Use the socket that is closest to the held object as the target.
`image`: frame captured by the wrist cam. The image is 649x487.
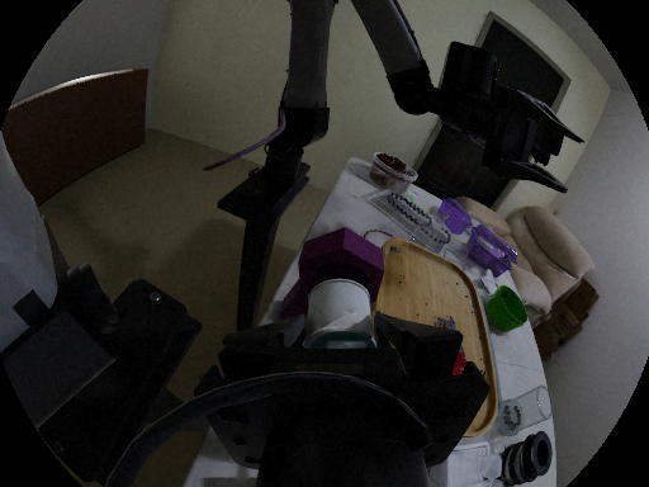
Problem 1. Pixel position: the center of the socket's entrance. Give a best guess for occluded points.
x=339, y=284

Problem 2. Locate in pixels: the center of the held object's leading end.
x=339, y=301

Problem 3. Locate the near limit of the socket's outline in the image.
x=341, y=262

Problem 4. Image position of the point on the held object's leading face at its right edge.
x=369, y=302

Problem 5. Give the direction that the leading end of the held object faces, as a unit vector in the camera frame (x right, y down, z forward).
[0.04, -0.55, 0.83]

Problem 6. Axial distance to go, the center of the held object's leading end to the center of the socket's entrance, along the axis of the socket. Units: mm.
22.9 mm

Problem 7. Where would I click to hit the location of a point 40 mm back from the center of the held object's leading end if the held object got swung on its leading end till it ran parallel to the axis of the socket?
x=333, y=346

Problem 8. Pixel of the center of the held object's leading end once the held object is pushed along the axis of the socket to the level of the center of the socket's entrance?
x=341, y=280

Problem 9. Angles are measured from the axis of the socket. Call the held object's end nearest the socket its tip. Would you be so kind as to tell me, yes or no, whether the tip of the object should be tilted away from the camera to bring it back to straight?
No

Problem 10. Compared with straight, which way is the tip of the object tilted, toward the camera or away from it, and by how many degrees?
Away from the camera, 6°

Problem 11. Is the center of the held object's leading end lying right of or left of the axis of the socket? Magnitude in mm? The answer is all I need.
right, 1.4 mm

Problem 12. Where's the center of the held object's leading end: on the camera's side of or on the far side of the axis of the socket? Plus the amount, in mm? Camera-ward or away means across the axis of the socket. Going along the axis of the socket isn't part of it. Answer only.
camera's side, 5.3 mm

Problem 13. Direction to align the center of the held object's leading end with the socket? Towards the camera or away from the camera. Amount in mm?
away, 5.3 mm

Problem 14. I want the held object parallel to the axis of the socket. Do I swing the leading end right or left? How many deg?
right, 5°

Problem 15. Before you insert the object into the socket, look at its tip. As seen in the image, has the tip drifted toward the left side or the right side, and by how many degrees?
The left side, 5 degrees
